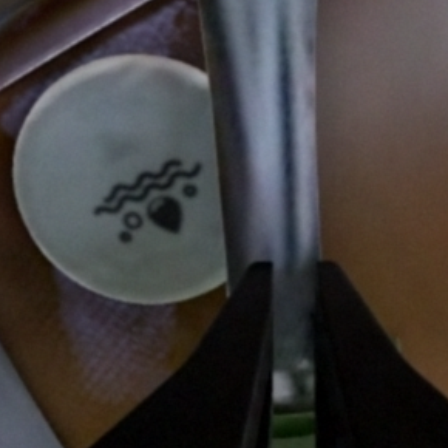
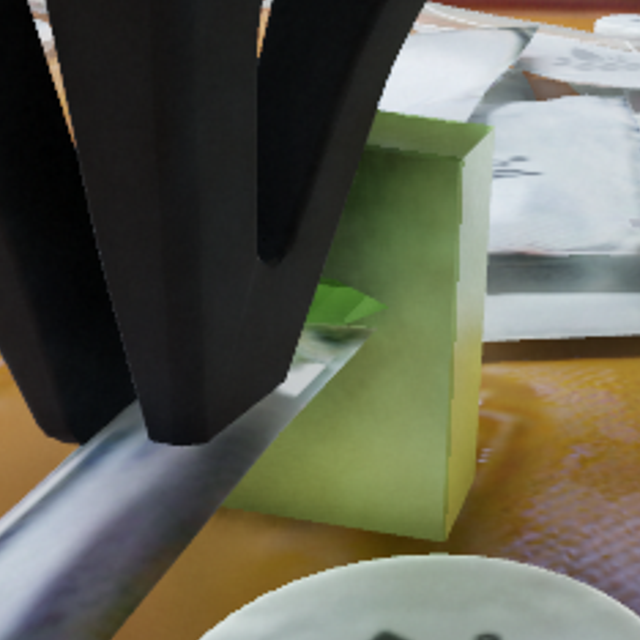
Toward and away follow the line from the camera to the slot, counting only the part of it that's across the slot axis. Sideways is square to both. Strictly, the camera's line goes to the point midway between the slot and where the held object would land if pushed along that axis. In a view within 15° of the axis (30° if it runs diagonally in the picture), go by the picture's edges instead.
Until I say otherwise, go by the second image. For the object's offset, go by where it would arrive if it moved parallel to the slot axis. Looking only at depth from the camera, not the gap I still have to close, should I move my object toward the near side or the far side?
Toward the near side.
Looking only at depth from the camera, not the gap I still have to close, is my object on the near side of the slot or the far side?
It's on the far side.
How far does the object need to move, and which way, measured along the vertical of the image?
1.2 mm toward the top
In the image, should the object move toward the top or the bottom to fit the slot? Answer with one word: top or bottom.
top
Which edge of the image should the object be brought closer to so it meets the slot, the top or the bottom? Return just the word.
top
